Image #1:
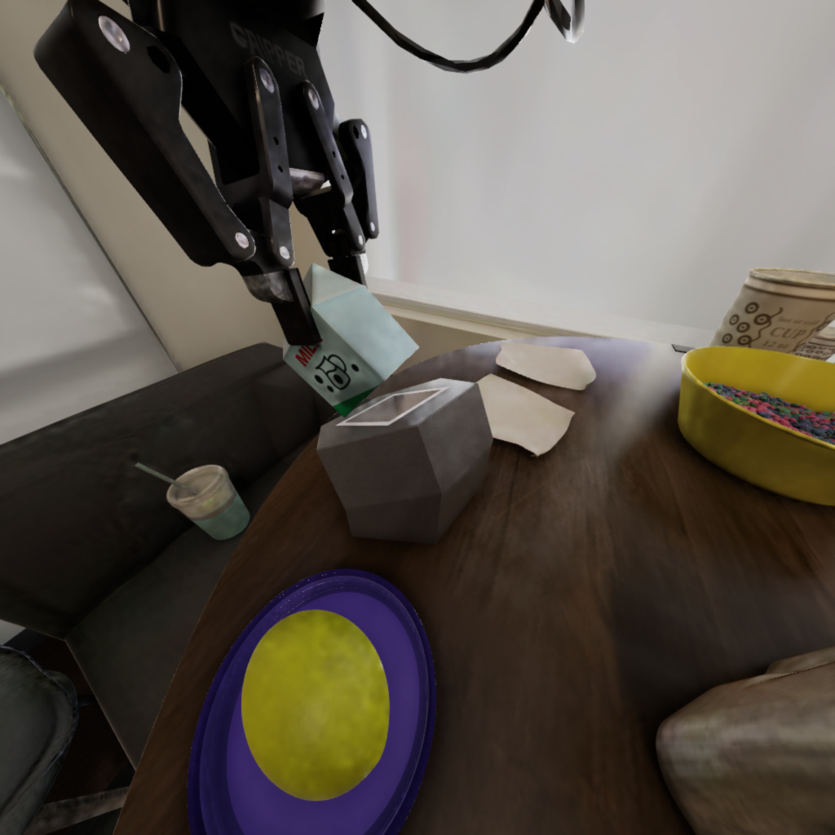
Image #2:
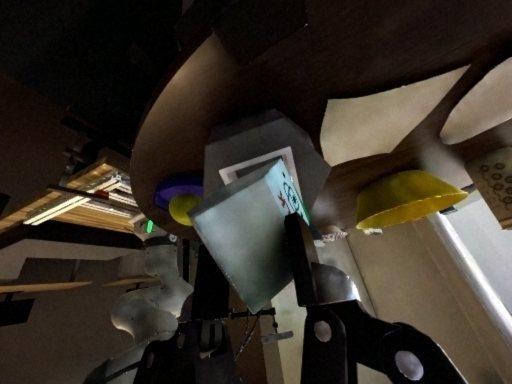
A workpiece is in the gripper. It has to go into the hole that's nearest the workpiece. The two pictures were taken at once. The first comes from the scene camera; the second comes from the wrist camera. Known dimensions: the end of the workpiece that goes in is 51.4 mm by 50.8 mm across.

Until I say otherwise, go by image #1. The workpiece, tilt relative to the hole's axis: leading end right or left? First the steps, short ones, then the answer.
Leading end at (382, 382)
50 mm back along its center line: (328, 326)
If it were straight, that would be at (354, 308)
The difference has a component of 31.5 px left
At about 1.58 px/mm, that's 31.5 / 1.58 = 19.9 mm
Its back end leans asin(19.9 / 50) = 23° that way, so its leading end points right
Answer: right

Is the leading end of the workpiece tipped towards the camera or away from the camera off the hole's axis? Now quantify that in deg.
6 degrees towards

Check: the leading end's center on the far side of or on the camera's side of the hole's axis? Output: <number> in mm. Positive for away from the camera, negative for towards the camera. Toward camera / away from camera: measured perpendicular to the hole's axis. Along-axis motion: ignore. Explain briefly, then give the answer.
Image #1: leading end at (382, 382), hole at (391, 406)
Image #2: leading end at (266, 200), hole at (264, 189)
Let g be the gap along the axis, d the offset away from image #1's camera, and s the offset to the right in image #1
s ≈ -0.1 mm
In image #1 it looks 17.2 mm out along the axis: 0.98 g + 0.21 d = 17.2
In image #2 it looks 8.9 mm out along the axis: 0.55 g - 0.71 d + 0.43 s = 8.9
Solving: g = 17.4 mm, d = 0.9 mm
Answer: 0.9

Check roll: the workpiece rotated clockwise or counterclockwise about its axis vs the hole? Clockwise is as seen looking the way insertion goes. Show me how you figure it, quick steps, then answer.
Across its leading end, its midline runs from (364, 400) to (405, 362)
Matched to the hole, that would run from (368, 396) to (401, 366)
So it's rolled about 12° counterclockwise
Answer: counterclockwise
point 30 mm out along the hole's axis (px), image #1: (376, 365)
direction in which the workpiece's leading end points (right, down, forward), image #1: [0.68, 0.70, 0.20]
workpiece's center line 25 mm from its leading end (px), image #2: (258, 214)
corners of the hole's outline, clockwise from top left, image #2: (225, 173), (285, 153), (297, 202), (246, 217)
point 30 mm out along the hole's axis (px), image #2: (268, 211)
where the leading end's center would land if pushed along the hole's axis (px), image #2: (264, 188)
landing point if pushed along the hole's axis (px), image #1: (391, 406)

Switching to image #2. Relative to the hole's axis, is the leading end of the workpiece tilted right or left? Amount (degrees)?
17 degrees right

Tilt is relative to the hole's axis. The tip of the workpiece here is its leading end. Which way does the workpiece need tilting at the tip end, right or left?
Left

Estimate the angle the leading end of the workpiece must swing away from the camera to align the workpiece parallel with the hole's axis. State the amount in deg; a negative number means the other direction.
-17

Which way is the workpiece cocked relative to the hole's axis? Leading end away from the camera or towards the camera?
away
